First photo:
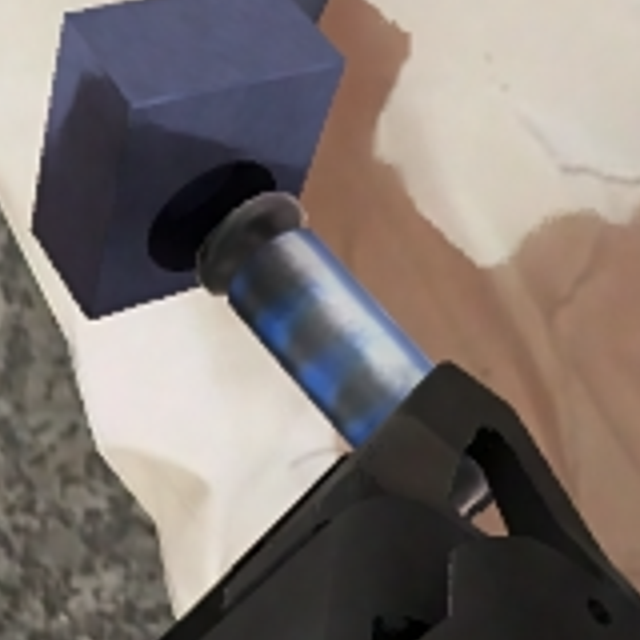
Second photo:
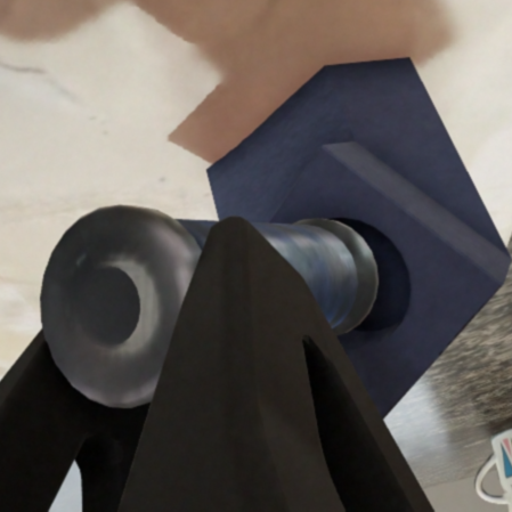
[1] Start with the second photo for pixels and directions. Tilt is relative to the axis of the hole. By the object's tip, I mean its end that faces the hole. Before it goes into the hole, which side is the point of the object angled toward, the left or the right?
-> It's angled toward the right.

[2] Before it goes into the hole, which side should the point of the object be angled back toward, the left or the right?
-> It should be angled back toward the left.

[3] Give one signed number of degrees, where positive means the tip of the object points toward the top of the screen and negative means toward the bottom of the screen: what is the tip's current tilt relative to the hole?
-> -9

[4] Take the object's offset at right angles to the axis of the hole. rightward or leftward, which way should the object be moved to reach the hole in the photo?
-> rightward

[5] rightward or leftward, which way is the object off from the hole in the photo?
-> leftward

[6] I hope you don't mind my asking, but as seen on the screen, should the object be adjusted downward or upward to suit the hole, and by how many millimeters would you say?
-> Downward, 2.0 mm

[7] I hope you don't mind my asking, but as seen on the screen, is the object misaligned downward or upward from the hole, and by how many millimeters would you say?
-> Upward, 2.0 mm

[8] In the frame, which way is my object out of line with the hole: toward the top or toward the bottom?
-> top
